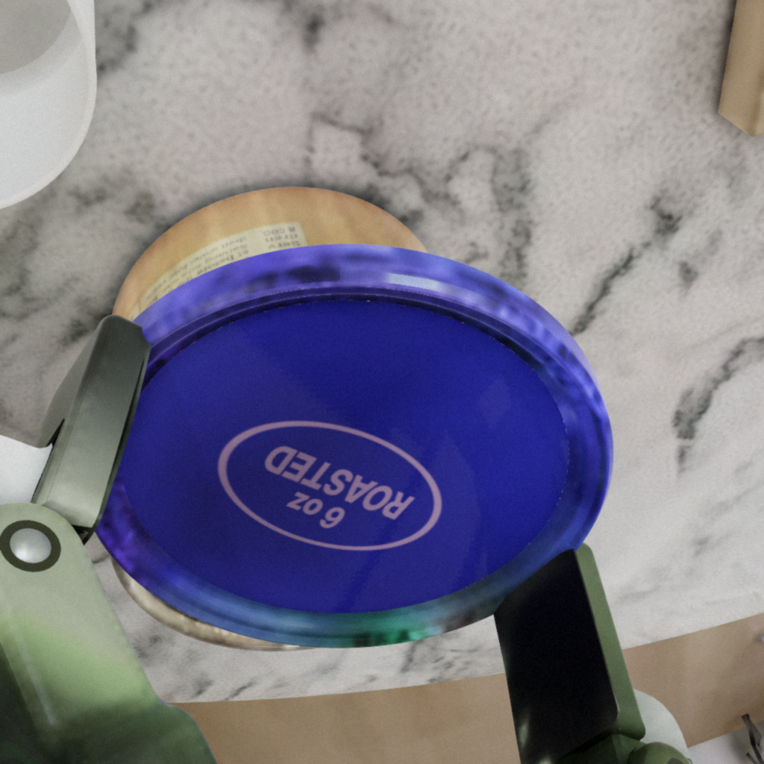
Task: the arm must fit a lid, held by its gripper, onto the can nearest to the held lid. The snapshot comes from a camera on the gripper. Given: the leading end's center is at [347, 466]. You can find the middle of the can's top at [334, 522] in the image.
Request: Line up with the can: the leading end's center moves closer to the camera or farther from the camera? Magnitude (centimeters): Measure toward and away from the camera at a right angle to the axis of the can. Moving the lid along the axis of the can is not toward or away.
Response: farther, 2.58 cm

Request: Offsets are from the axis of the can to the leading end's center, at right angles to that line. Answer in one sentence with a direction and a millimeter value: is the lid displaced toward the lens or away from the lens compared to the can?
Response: It is displaced 25.8 mm toward the lens.

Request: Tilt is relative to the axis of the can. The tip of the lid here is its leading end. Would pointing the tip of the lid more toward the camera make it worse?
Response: No

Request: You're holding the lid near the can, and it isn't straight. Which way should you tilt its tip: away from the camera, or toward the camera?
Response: toward

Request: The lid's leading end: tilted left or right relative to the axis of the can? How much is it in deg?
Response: right, 12°

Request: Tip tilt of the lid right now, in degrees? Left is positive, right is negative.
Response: -12°

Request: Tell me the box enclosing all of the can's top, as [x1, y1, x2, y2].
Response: [110, 350, 538, 653]

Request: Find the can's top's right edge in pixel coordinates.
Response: [540, 459]

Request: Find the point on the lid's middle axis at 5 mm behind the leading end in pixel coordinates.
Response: [347, 487]

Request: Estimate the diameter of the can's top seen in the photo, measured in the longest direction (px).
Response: 440 px

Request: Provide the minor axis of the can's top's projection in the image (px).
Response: 289 px

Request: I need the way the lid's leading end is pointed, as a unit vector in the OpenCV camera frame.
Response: [-0.04, -0.64, 0.77]

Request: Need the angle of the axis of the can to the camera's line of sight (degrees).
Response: 50°

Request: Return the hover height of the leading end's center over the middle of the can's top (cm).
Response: 1.08 cm

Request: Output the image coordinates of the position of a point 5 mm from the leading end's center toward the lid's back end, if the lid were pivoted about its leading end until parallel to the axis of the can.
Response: [353, 487]

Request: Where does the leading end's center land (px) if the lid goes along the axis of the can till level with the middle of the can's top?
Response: [334, 423]
